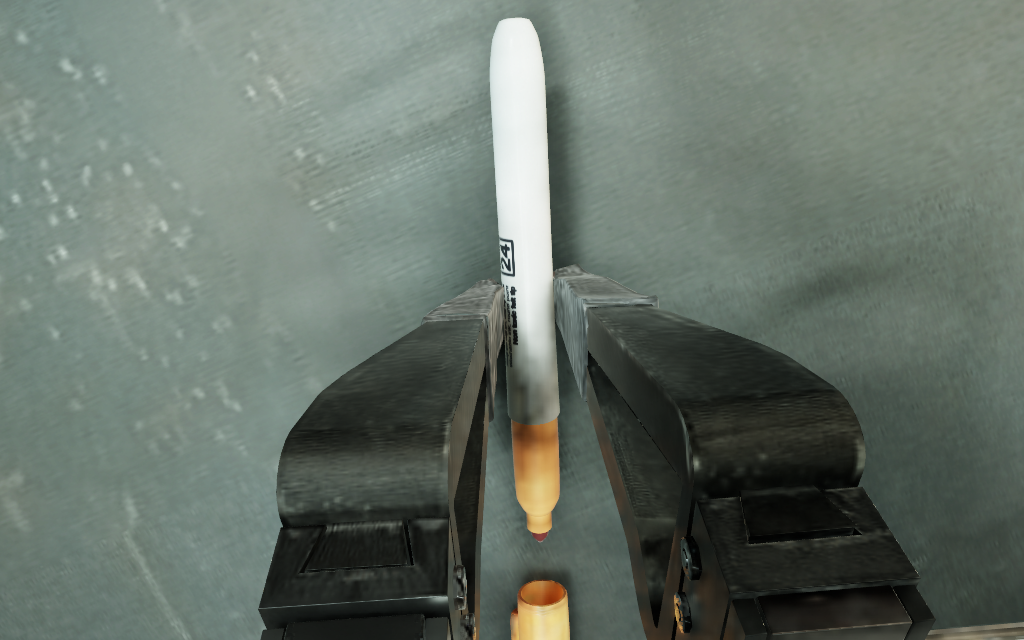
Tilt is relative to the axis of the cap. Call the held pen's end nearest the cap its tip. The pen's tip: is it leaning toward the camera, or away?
away
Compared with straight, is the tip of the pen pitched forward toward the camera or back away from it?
The tip is pitched back away from the camera.
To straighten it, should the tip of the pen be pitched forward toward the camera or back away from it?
The tip should be pitched forward toward the camera.
